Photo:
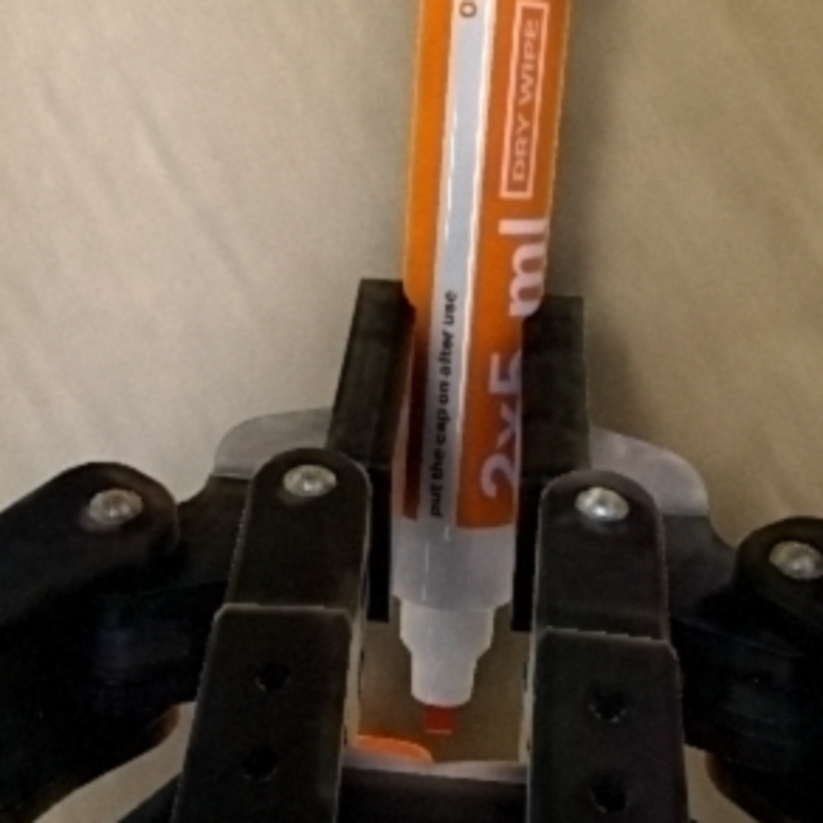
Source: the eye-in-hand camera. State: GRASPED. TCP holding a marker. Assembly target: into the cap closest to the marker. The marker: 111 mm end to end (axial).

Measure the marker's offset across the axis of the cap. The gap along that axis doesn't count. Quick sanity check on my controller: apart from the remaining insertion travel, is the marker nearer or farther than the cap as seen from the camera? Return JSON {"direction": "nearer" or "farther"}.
{"direction": "nearer"}

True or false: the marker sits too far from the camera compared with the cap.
False

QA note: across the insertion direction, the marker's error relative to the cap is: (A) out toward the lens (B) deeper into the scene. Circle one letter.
A

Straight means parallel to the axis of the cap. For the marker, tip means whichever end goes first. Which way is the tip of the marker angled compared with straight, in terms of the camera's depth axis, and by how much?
Away from the camera, 12°

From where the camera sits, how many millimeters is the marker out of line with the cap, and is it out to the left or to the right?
8.0 mm, to the right

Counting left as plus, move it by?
8.0 mm

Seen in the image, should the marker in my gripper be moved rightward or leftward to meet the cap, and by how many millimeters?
Leftward, 8.0 mm
